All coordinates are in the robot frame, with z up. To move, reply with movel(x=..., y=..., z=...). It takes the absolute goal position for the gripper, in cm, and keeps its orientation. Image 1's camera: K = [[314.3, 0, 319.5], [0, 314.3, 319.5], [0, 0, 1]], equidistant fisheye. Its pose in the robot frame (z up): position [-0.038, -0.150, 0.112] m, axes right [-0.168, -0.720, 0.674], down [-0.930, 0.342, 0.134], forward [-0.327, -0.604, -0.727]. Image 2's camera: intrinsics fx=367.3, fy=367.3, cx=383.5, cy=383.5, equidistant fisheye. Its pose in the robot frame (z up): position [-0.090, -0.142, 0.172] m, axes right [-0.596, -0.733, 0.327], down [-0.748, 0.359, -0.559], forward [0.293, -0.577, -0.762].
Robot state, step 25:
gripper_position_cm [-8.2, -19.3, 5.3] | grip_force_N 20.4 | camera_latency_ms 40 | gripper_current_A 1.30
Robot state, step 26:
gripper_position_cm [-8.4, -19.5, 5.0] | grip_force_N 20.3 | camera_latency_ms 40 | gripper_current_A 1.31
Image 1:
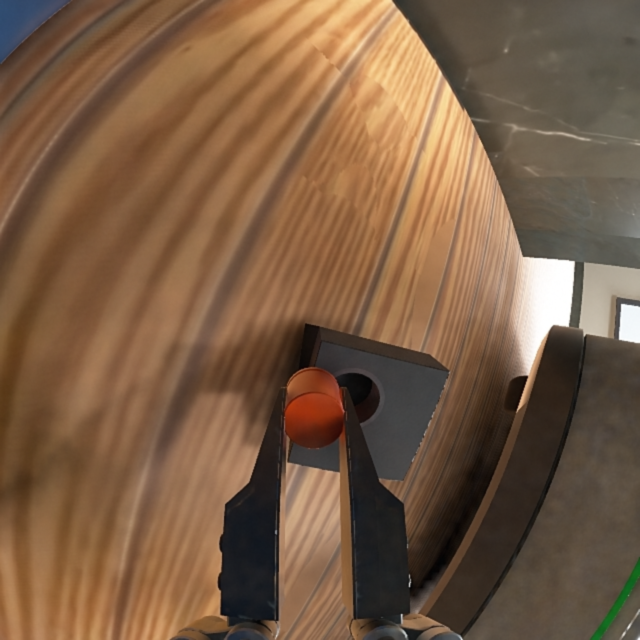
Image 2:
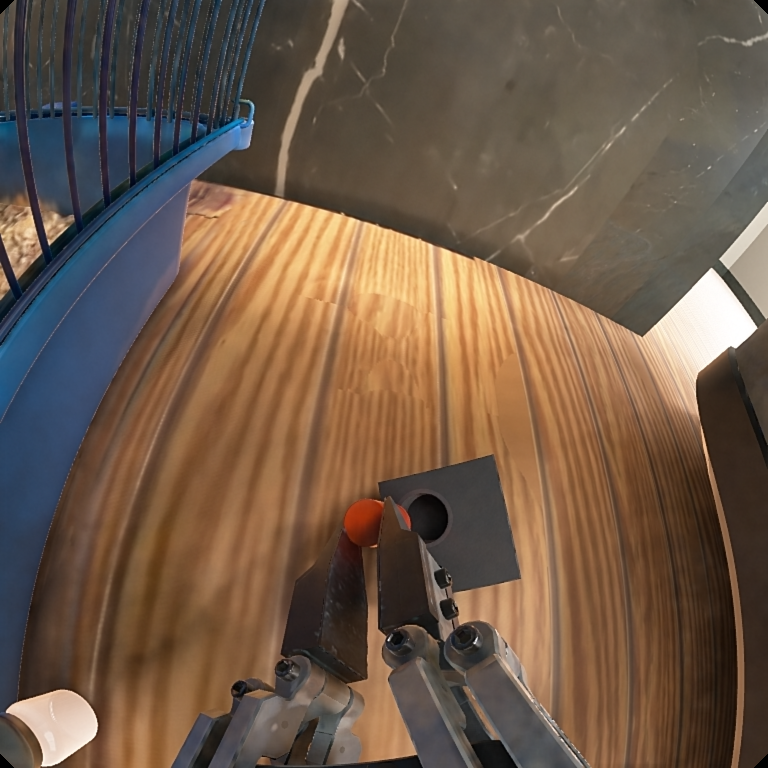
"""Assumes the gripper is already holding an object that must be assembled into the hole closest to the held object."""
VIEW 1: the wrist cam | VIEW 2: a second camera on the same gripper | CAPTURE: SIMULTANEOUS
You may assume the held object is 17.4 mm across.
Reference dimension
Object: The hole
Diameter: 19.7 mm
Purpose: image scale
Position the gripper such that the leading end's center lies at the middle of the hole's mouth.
movel(x=-9.0, y=-20.4, z=5.8)
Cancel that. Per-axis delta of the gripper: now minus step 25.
[-0.2, -0.2, -0.3]
